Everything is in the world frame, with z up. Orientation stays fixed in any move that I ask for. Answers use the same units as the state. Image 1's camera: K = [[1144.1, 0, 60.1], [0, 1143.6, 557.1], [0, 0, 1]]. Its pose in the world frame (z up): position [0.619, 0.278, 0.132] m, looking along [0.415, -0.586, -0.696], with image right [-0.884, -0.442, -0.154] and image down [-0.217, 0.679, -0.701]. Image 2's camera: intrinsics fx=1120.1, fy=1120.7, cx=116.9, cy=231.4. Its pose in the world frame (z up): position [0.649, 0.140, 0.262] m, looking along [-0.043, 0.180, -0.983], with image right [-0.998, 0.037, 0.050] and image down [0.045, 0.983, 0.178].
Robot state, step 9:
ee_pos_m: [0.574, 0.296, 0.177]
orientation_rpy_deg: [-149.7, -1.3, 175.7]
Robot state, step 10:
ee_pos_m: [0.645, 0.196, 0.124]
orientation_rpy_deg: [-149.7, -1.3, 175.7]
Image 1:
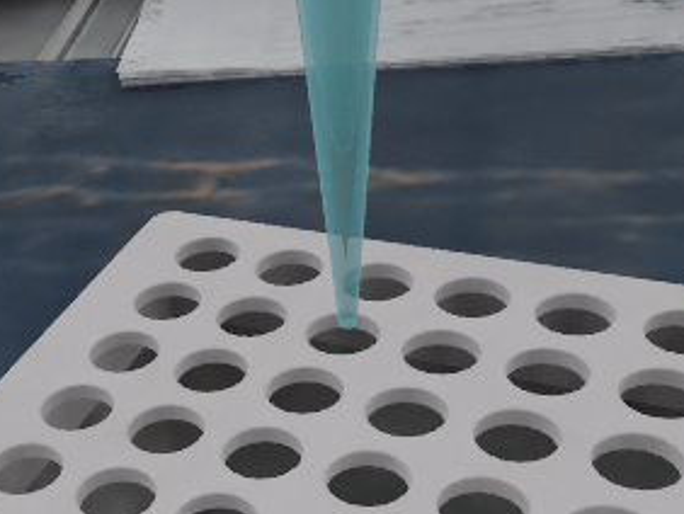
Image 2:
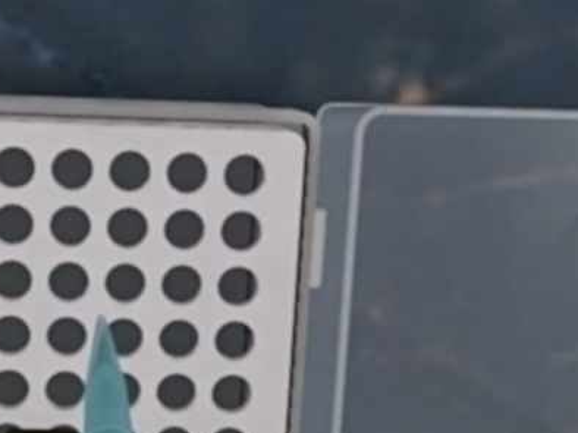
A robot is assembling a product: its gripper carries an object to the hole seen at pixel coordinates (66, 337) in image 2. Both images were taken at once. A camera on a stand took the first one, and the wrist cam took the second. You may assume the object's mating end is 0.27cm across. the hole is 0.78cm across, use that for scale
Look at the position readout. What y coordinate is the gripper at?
0.196 m

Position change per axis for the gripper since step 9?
[0.071, -0.100, -0.053]

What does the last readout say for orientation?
[-149.7, -1.3, 175.7]

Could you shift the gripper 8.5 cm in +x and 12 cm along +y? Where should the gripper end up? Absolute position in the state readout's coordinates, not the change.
[0.730, 0.316, 0.124]

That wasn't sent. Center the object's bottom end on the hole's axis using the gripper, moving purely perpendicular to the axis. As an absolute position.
[0.651, 0.202, 0.124]
